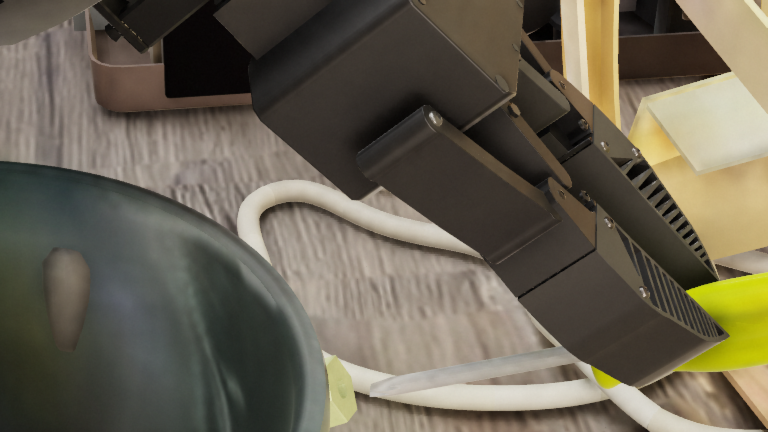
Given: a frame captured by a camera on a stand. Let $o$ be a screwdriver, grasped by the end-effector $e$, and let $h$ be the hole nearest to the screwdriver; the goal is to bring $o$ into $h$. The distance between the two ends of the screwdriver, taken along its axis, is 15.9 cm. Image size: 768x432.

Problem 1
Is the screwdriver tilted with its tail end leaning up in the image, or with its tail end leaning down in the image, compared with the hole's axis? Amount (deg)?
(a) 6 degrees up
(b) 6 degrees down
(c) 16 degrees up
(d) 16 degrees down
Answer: b
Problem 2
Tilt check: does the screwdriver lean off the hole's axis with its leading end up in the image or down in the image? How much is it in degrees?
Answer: up, 6 degrees
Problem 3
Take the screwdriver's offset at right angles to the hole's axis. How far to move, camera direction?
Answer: 1.5 mm toward the camera.
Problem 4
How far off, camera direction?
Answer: 1.5 mm too far from the camera.
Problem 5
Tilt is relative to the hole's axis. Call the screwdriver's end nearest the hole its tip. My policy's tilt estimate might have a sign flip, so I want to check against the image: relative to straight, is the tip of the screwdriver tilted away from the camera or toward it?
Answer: The tip is tilted toward the camera.
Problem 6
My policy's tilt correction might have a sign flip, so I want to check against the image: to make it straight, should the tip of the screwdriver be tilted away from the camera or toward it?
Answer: The tip should be tilted away from the camera.
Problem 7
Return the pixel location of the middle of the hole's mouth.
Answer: (341,388)
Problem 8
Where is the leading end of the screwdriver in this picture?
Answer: (370,390)
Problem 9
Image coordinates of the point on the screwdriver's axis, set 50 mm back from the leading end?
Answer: (526,362)
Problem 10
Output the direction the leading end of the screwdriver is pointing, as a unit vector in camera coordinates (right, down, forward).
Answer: [-0.95, 0.20, 0.25]
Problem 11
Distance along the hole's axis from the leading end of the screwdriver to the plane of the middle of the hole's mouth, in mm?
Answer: 8.3 mm
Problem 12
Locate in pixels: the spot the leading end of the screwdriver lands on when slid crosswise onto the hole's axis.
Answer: (365,381)
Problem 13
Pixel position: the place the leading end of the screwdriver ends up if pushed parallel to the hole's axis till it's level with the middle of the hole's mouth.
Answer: (346,397)
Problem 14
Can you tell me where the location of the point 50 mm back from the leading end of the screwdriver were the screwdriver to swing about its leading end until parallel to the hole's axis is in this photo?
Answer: (518,346)
